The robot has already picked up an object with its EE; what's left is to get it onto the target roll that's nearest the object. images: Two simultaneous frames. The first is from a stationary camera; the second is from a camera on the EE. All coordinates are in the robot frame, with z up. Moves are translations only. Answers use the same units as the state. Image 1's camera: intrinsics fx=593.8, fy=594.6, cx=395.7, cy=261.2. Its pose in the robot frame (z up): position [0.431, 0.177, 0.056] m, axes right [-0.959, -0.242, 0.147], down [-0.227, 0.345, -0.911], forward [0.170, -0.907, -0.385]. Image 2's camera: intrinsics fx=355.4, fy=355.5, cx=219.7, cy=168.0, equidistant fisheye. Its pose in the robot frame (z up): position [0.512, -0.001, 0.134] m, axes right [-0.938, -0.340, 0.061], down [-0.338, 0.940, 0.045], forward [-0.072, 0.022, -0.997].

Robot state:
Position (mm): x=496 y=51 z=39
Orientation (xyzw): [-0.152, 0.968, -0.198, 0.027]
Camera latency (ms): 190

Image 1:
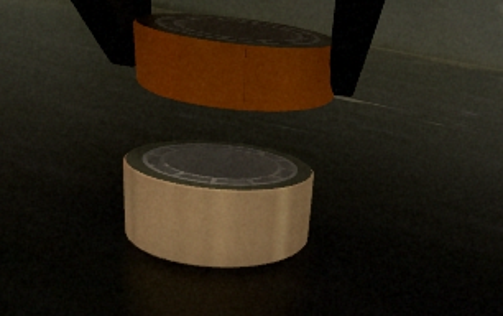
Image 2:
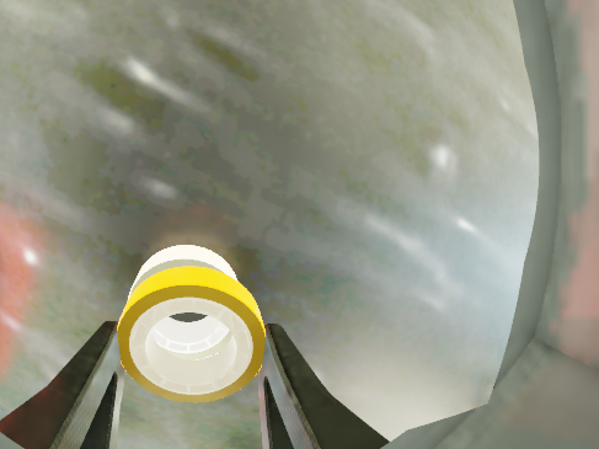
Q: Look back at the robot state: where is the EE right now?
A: x=496 y=51 z=39

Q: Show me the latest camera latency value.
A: 190 ms
